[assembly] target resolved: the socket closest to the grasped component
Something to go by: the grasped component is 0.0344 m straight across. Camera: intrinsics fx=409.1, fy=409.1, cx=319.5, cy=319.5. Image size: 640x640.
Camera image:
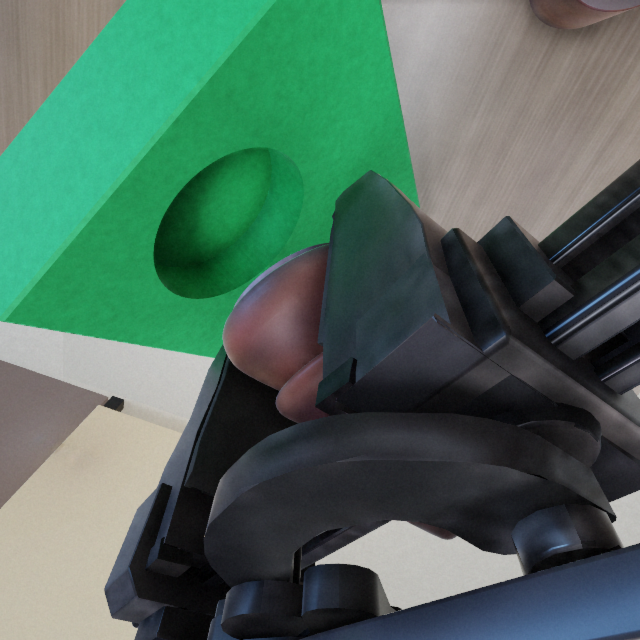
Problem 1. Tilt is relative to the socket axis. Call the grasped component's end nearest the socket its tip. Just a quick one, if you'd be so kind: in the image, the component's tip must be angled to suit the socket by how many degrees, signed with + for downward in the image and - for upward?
+11°

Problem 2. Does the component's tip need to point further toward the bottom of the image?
Yes

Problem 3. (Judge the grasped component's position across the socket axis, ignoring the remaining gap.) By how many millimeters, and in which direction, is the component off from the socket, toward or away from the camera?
2.8 mm away from the camera

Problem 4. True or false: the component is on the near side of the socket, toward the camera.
False
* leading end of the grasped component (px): (292, 289)
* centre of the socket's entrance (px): (236, 231)
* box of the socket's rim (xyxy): [153, 147, 303, 298]
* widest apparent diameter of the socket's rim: 179 px
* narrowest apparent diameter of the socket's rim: 115 px
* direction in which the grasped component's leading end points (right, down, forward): [-0.53, -0.79, 0.30]
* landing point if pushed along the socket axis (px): (241, 238)
